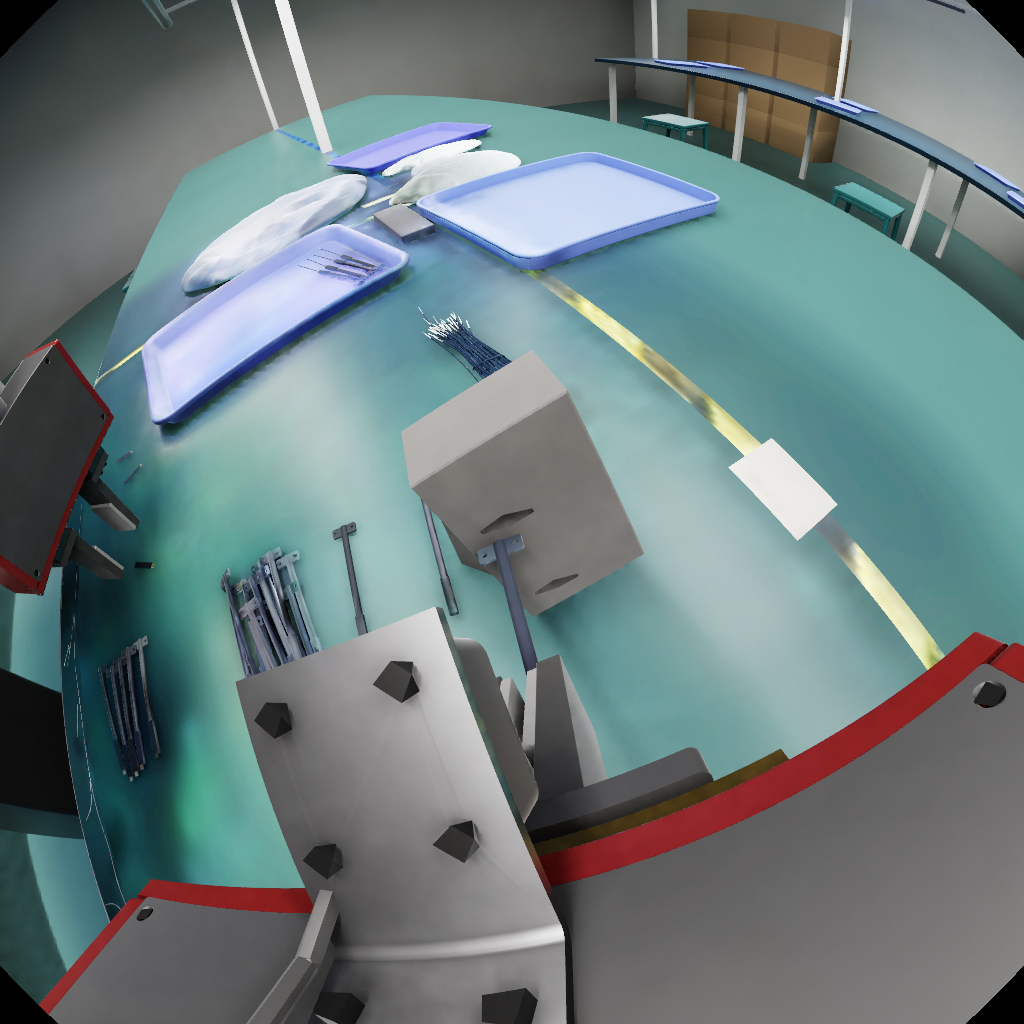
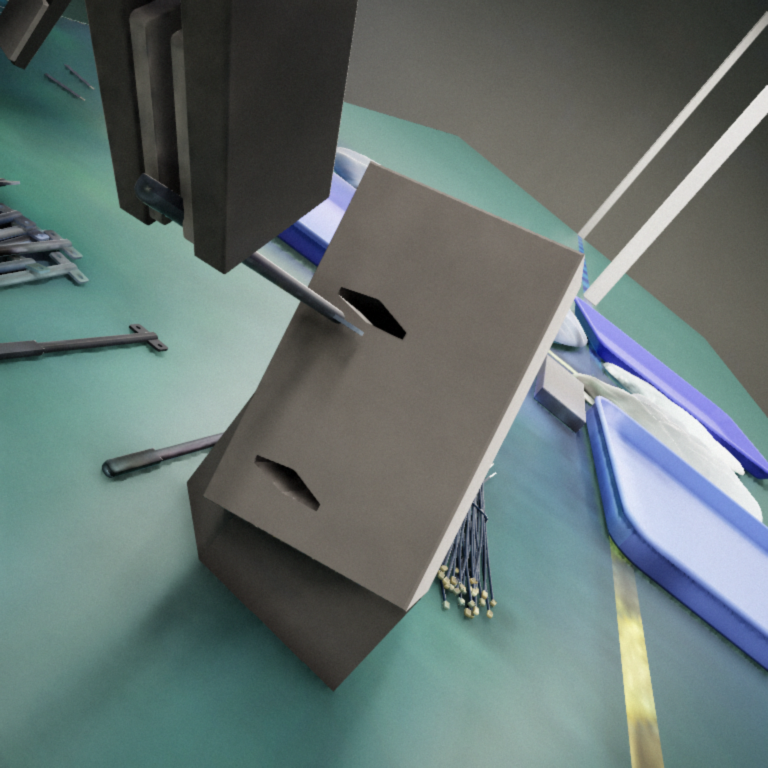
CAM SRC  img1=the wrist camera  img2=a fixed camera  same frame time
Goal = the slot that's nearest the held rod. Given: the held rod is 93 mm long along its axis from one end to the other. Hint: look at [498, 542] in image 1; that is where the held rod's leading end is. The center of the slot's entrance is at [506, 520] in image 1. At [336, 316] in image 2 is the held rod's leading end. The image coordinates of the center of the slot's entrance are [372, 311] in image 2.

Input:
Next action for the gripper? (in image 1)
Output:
Swing the held rod's back end 4 degrees to the right, pivoting on its leading end. Move the held rod 5.8 mm to the right and 6.9 mm nearer to the camera. Then push it straight in.
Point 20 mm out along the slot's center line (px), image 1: [521, 557]
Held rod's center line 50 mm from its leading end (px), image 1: [528, 653]
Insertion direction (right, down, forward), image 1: [-0.27, -0.63, 0.73]
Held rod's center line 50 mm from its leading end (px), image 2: [260, 264]
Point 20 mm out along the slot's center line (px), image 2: [354, 295]
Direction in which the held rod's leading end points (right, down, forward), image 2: [0.26, 0.13, 0.96]
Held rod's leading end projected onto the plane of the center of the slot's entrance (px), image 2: [339, 318]
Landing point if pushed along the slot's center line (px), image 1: [496, 538]
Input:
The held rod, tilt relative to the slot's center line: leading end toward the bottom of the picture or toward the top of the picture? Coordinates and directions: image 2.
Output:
Down
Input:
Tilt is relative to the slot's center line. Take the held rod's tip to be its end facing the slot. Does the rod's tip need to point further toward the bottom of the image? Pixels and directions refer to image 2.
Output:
No
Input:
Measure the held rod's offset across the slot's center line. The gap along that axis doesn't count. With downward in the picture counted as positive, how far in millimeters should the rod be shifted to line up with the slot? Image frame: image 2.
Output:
-1.5 mm
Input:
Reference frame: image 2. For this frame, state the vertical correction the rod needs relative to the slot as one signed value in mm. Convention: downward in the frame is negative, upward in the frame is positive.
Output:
+1.5 mm
